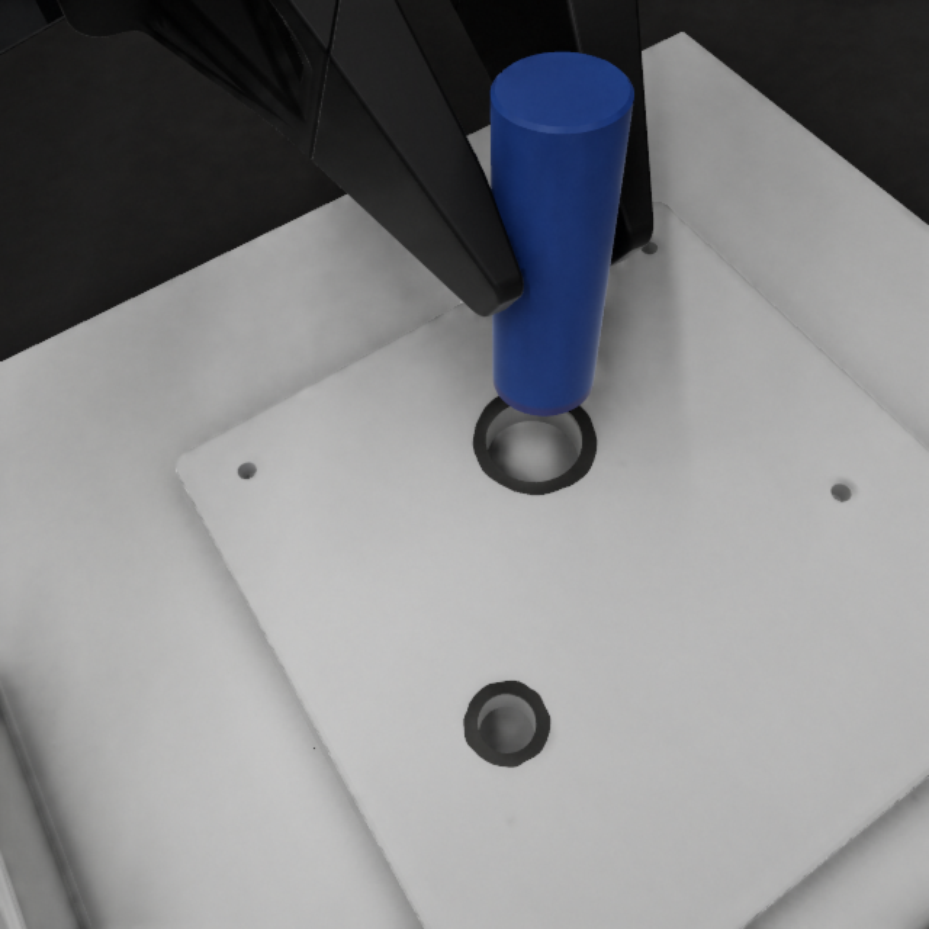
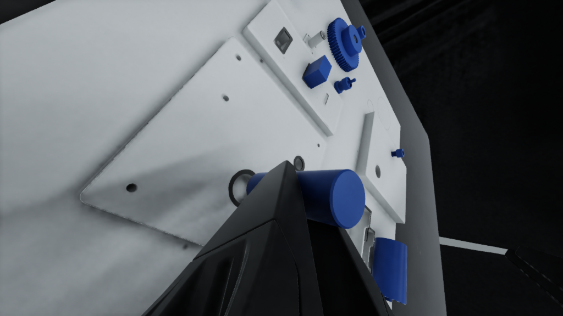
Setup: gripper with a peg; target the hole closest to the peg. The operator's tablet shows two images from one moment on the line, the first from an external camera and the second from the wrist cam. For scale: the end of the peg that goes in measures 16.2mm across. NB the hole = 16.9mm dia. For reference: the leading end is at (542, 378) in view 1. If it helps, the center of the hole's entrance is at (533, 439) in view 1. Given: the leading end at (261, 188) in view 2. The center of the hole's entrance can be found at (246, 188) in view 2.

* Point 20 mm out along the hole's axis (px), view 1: (538, 375)
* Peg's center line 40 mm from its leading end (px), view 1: (558, 161)
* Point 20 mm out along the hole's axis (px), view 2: (267, 188)
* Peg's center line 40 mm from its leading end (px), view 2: (323, 195)
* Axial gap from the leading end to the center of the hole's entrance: 17 mm
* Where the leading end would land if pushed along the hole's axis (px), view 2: (243, 188)
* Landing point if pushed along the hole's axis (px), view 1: (538, 431)
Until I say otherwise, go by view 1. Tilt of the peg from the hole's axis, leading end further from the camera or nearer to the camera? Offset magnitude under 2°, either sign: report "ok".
Nearer
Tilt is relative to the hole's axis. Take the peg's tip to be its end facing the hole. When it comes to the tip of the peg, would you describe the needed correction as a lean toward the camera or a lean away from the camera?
Away
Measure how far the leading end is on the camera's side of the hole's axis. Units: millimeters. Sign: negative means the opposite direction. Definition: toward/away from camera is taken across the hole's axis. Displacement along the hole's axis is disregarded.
-2
